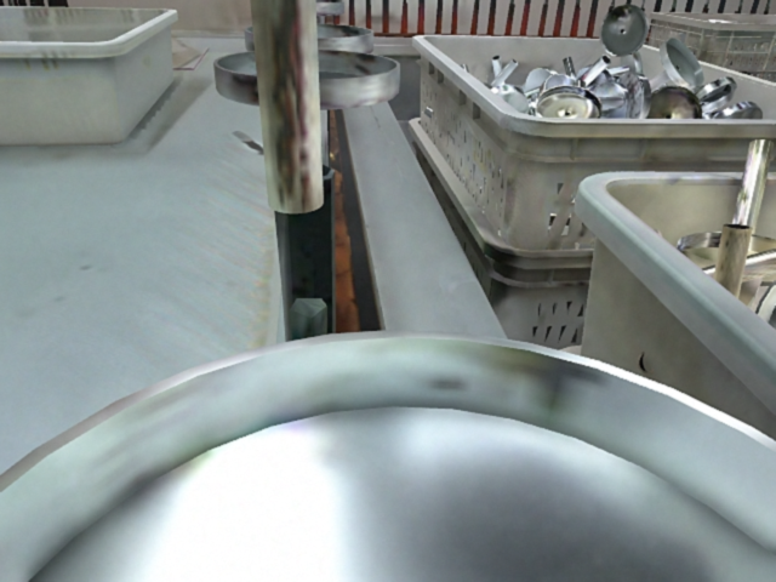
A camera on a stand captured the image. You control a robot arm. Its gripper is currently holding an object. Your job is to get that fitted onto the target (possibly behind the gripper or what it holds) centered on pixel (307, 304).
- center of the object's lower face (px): (296,202)
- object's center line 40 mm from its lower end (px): (283,7)
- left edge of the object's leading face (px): (268,203)
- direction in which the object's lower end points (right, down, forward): [-0.02, 0.86, 0.52]
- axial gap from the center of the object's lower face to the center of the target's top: 22.3 mm
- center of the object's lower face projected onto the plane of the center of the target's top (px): (300,288)
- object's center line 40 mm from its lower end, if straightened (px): (286,7)
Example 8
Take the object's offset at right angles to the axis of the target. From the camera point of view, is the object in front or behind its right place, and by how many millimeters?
Behind, 7.8 mm
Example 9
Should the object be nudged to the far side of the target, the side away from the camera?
No
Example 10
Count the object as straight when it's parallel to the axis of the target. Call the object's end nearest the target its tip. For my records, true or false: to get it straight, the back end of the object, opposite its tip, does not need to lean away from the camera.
False
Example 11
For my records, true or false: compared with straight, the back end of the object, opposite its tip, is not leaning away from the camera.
True
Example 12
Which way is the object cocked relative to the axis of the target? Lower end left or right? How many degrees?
right, 1°
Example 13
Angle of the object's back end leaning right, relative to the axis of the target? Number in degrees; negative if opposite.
-1
